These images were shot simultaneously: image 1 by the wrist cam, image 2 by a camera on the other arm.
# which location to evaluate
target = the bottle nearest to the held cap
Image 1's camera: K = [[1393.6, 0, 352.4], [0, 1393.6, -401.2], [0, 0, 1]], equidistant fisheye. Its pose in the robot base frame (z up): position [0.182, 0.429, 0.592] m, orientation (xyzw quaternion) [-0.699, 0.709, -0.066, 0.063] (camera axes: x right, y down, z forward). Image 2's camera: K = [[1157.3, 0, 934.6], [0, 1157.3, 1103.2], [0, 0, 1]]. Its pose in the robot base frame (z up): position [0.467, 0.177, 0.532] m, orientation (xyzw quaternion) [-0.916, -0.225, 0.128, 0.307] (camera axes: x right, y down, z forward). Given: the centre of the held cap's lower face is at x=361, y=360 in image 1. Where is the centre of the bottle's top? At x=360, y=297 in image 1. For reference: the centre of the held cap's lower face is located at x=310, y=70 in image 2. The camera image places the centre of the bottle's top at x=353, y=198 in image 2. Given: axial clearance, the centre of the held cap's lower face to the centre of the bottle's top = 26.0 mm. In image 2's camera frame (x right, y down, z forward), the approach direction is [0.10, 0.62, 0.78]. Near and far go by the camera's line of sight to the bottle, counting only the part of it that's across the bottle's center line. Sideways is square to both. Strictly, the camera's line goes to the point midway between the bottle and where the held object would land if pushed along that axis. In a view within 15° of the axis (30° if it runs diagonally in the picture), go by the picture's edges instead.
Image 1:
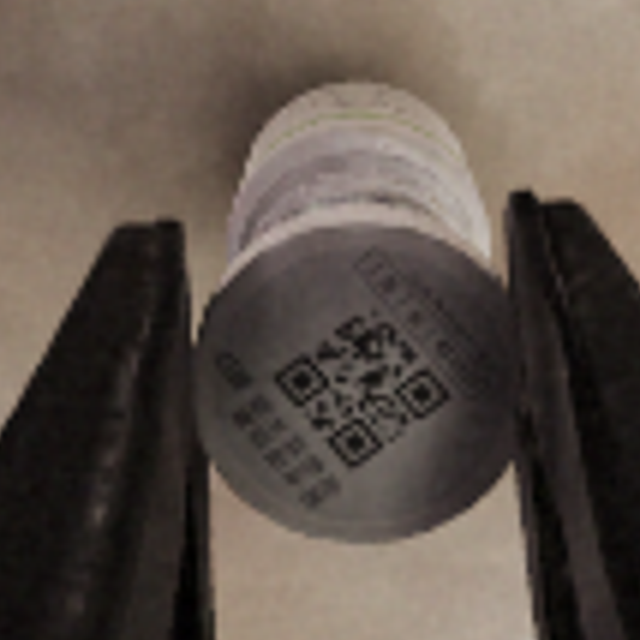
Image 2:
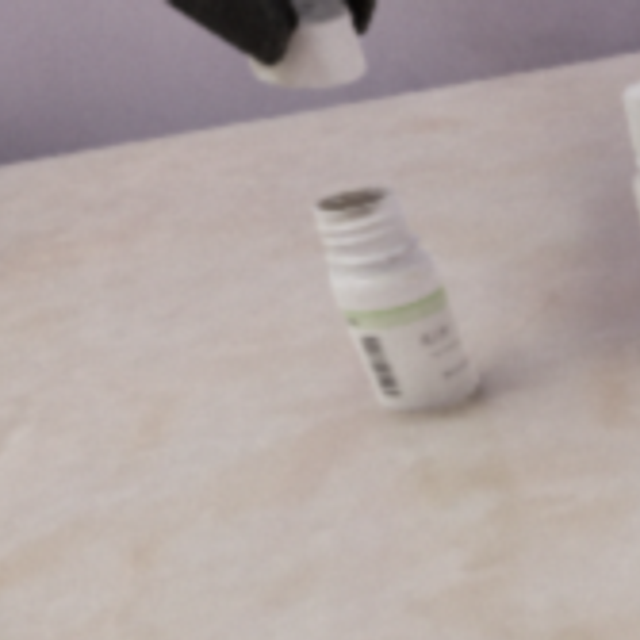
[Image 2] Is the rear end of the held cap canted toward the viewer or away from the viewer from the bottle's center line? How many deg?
toward, 8.1 degrees
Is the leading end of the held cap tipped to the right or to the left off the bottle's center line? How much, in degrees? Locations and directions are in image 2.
left, 6.5 degrees
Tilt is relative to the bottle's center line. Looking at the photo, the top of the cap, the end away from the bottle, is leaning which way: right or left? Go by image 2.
right
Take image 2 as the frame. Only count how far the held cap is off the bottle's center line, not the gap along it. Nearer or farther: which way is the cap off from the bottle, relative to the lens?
Nearer
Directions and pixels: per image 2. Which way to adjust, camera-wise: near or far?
Far.
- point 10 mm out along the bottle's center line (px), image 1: x=360, y=330
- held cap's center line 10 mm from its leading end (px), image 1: x=362, y=384
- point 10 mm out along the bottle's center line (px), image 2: x=334, y=151
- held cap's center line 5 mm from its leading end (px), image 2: x=302, y=43
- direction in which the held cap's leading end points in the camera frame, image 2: [-0.06, 0.55, 0.83]
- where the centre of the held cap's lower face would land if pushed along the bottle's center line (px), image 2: x=361, y=199
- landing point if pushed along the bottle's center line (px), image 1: x=359, y=268
